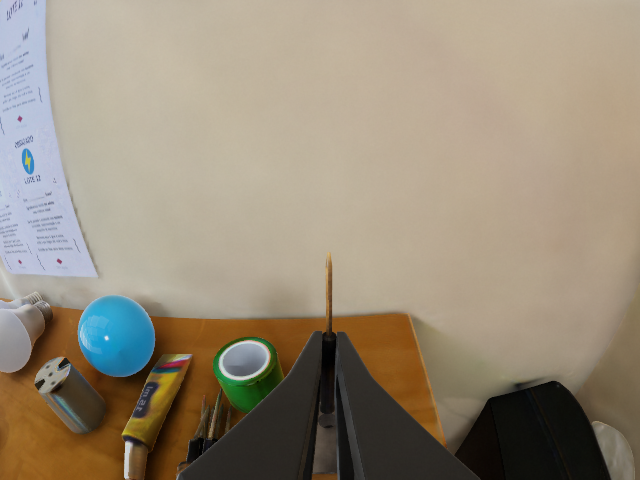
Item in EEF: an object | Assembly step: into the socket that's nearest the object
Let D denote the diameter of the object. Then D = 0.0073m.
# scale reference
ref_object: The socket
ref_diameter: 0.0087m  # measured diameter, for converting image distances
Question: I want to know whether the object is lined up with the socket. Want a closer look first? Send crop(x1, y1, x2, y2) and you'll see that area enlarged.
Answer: crop(280, 360, 380, 460)
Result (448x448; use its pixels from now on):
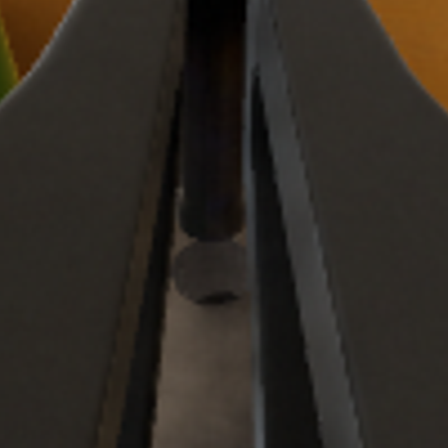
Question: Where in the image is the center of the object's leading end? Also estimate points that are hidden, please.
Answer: (211, 218)
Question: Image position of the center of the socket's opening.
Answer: (212, 270)
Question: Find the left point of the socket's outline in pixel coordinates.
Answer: (171, 276)
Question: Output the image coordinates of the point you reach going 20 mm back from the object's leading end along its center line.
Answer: (214, 98)
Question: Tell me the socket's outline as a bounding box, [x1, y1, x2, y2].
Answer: [171, 236, 254, 305]
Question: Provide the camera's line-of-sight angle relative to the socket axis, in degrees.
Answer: 29.1 degrees
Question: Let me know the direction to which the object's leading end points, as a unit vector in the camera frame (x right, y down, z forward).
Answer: [0.00, 0.93, 0.37]
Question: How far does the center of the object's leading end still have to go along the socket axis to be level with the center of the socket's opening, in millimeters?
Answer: 7 mm
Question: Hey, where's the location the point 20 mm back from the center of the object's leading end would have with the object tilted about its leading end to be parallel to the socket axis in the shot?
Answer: (194, 111)
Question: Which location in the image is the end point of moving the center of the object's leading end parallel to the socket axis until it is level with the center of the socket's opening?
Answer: (216, 250)
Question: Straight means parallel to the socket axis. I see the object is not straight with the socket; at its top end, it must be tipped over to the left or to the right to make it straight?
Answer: It must be tipped to the left.
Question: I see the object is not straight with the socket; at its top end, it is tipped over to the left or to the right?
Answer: It is tipped to the right.
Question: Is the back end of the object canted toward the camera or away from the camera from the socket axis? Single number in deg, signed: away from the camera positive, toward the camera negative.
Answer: 3.8
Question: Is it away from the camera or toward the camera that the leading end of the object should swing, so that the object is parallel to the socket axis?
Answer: away
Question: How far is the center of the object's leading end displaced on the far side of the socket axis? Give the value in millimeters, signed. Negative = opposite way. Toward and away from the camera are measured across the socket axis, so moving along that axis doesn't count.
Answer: 2
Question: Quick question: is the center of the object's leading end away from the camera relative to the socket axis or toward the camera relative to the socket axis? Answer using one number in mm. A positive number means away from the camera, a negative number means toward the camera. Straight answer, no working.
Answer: 2
